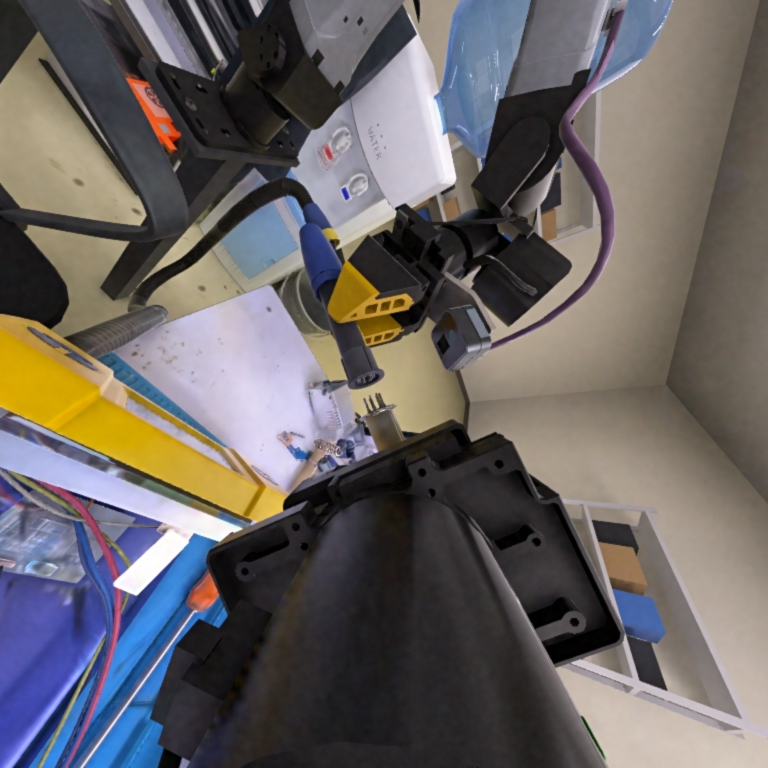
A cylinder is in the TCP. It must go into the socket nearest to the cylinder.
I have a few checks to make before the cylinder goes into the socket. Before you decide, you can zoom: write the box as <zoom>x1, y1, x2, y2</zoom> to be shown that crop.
<zoom>320, 360, 430, 470</zoom>
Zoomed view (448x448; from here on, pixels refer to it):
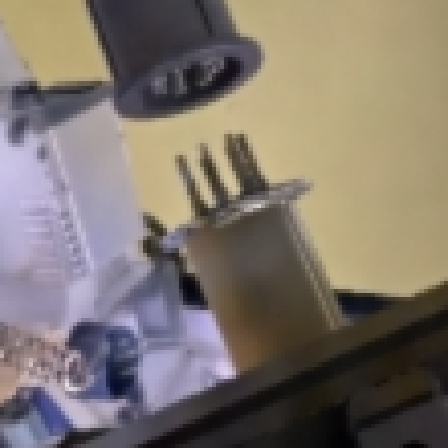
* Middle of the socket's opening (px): x=190, y=85
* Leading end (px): x=208, y=147
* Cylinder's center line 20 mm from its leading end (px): x=251, y=250
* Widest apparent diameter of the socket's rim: 112 px
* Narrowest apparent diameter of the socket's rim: 37 px
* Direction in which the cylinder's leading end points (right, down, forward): [-0.39, -0.90, 0.22]
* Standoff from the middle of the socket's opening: 0.014 m
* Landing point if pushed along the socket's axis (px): x=182, y=79
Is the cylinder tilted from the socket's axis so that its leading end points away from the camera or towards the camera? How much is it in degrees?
4 deg towards
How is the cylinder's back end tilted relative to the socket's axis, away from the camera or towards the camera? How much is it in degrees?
4 deg away
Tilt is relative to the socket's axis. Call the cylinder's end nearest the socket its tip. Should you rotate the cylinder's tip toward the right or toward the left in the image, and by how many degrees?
Toward the right, 2°
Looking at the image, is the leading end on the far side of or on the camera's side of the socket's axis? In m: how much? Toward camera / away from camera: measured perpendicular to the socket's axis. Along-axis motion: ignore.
Can't tell exactly from this view: probably between 0.011 m to the camera's side and 0.001 m to the camera's side. A closer look or another angle would help.
